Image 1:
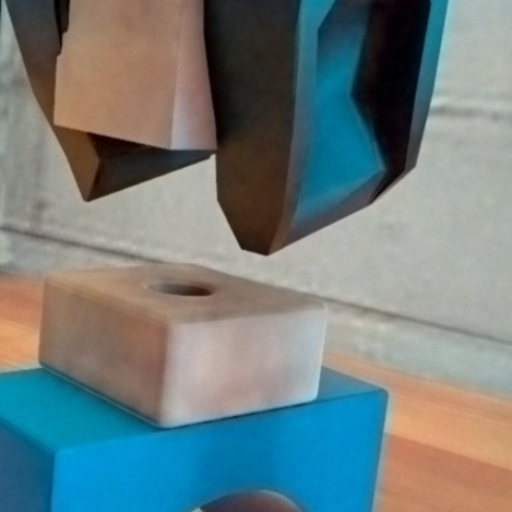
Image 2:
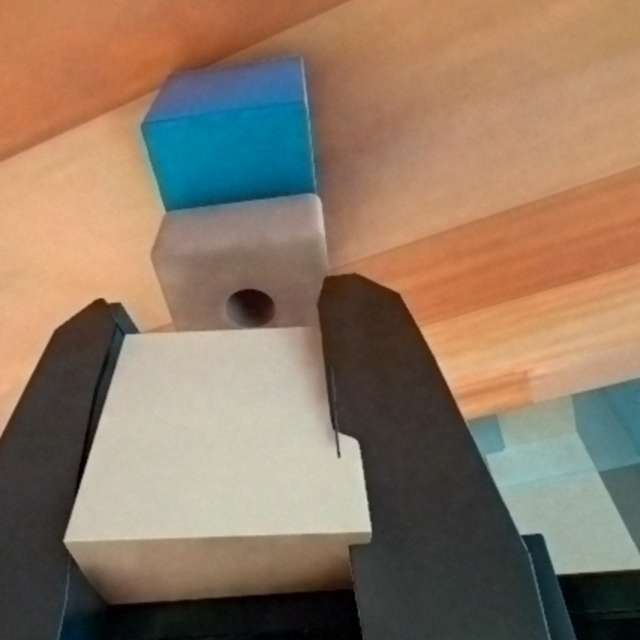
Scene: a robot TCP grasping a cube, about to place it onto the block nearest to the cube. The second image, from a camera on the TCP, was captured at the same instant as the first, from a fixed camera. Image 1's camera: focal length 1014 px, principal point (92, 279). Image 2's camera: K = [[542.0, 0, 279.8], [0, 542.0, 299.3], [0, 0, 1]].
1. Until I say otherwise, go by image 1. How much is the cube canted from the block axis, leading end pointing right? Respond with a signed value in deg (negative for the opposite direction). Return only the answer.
0.6
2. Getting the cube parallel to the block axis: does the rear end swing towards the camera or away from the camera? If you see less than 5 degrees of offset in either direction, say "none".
none
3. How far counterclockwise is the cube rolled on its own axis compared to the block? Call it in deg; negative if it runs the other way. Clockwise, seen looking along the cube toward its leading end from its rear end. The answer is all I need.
-5.5
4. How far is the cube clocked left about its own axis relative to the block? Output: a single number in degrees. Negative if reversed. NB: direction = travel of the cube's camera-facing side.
5.5
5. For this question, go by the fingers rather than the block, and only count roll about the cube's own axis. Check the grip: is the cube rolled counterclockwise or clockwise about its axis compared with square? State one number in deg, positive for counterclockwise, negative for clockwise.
-6.2
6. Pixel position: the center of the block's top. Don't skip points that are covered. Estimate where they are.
(183, 286)
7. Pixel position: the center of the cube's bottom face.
(196, 137)
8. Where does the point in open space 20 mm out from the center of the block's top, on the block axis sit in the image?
(196, 143)
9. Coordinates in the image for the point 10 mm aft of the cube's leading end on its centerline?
(202, 61)
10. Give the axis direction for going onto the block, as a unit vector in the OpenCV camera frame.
[-0.07, 0.98, 0.20]
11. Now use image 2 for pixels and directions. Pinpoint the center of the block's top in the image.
(249, 308)
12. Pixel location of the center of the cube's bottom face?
(243, 397)
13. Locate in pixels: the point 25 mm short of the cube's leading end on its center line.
(233, 565)
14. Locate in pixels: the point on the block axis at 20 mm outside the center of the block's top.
(242, 392)
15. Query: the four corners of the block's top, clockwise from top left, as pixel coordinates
(144, 251), (324, 230), (338, 357), (188, 372)
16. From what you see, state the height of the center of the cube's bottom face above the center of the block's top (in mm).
20.9 mm
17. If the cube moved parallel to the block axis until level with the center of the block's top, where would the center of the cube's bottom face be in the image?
(249, 309)
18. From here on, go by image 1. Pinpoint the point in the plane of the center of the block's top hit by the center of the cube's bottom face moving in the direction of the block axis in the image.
(182, 286)
